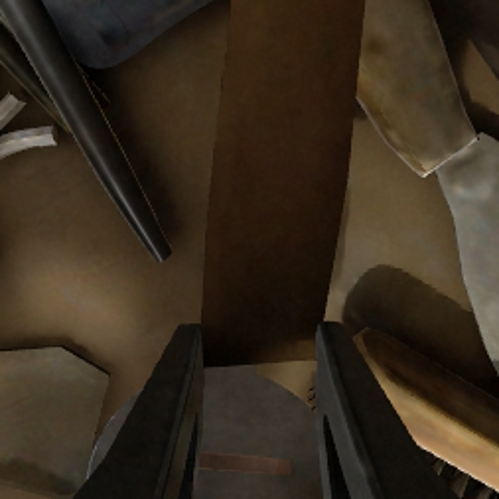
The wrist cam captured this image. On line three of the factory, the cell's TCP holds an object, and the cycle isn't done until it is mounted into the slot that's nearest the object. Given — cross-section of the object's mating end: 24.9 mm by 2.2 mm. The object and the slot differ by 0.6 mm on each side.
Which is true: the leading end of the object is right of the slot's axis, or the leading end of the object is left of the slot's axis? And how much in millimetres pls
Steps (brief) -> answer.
Leading end at x=257, y=363, slot at x=218, y=462
Gap along the axis ≈ 24.5 mm
Pushed straight in, it lands at x=249, y=457
Its miss has a component of 30.2 px right
Scale that way ≈ 4.56 px/mm
Offset = 30.2 / 4.56 = 6.6 mm
So: 6.6 mm right

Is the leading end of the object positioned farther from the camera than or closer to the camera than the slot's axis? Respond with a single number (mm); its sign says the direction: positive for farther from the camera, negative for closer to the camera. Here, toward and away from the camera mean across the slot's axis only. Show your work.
Leading end at x=257, y=363, slot at x=218, y=462
Gap along the axis ≈ 24.5 mm
Pushed straight in, it lands at x=249, y=457
Its miss has a component of 8.2 px farther from the camera
Scale that way ≈ 4.3 px/mm
Offset = 8.2 / 4.3 = 1.9 mm
So: 1.9

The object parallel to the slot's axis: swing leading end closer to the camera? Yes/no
yes

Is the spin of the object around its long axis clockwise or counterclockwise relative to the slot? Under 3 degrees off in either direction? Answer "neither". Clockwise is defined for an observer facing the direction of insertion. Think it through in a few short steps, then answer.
Across its leading end, its midline runs from x=198, y=365 to x=315, y=360
Matched to the slot, that would run from x=198, y=359 to x=316, y=366
So it's rolled about 6° counterclockwise
So: counterclockwise

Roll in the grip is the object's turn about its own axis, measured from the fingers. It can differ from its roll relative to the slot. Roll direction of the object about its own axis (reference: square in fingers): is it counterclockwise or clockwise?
counterclockwise

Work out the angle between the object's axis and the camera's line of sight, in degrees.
34

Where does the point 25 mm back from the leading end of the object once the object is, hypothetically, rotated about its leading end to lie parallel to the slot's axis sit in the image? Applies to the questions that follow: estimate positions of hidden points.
x=266, y=255
